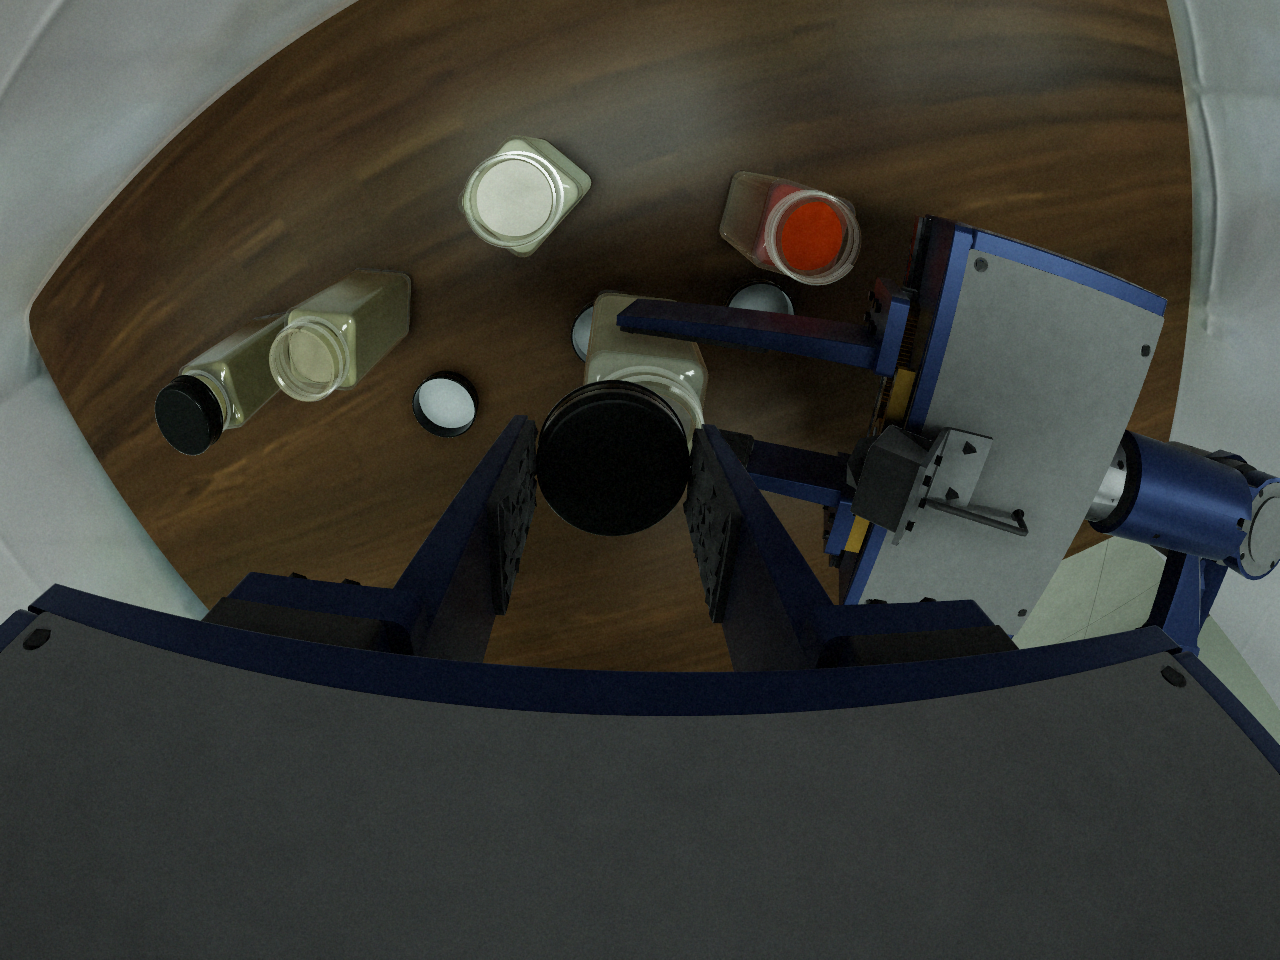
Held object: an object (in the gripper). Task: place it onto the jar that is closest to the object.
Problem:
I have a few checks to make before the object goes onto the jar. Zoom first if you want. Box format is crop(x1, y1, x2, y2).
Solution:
crop(460, 260, 790, 590)
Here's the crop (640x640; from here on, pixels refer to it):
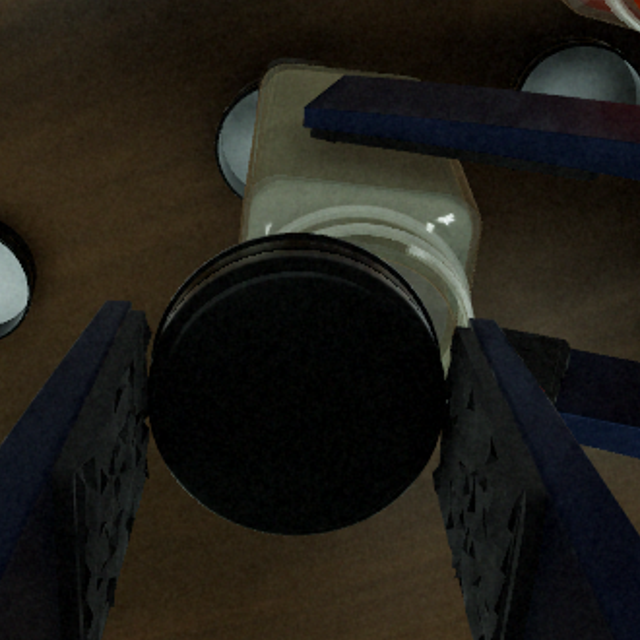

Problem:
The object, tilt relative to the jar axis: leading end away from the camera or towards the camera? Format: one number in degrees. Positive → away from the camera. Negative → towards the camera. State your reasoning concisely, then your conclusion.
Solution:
If it were straight, the object would be seen about 31° from end-on
It's seen about 20° from end-on
Its back end leans 31 - 20 = 11° towards the camera, so its leading end points away from the camera
Answer: 11

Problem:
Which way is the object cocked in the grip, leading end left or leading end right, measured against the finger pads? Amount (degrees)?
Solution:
1° left

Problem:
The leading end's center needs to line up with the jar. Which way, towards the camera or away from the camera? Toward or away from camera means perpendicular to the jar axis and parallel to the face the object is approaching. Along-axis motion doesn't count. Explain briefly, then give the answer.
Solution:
Leading end at (296, 373), jar at (358, 352)
Gap along the axis ≈ 12.8 mm
Pushed straight on, it lands at (296, 330)
Its miss has a component of 24.1 px towards the camera
Scale that way ≈ 5.69 px/mm
Offset = 24.1 / 5.69 = 4.2 mm
Answer: away

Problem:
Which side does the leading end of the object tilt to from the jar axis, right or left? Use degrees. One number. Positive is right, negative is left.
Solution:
-1

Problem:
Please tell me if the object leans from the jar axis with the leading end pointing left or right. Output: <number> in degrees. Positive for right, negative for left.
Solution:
-1
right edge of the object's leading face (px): (440, 365)
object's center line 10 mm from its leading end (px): (296, 399)
